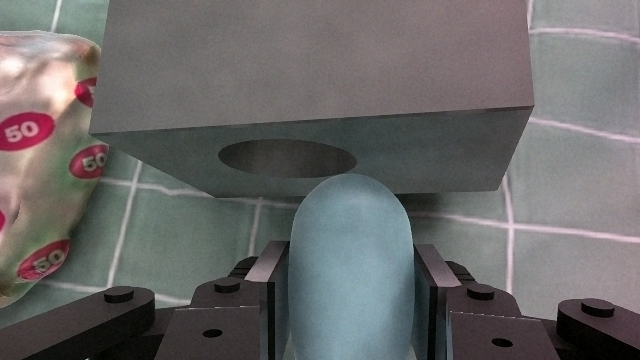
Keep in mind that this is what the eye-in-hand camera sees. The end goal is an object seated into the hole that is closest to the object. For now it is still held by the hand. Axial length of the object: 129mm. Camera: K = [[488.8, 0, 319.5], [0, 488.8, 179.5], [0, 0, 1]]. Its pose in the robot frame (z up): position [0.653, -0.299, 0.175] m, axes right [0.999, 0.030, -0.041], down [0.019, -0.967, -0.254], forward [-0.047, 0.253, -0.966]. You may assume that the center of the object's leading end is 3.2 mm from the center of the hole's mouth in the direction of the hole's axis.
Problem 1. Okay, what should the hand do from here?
Swing the object's back end 7° away from the viewer, pivoting on its leading end. Move the object 17.1 mm to the left and 2.2 mm toward the viewer. Then slide it straight in.
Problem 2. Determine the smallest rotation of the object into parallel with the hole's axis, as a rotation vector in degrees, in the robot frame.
[7, 0, -1]
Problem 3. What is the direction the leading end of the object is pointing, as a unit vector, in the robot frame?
[-0.01, 0.99, -0.12]
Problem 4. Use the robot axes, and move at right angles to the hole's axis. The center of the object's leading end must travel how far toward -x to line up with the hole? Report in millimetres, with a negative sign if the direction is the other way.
16.9
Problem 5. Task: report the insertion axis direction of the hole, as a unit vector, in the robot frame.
[0.00, 1.00, 0.00]
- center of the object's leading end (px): [350, 177]
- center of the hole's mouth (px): [288, 161]
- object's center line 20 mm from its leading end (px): [350, 249]
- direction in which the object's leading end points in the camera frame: [0.02, -0.93, 0.36]
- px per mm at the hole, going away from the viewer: 1.1
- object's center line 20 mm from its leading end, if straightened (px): [349, 251]
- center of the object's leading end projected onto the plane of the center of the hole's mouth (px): [351, 165]
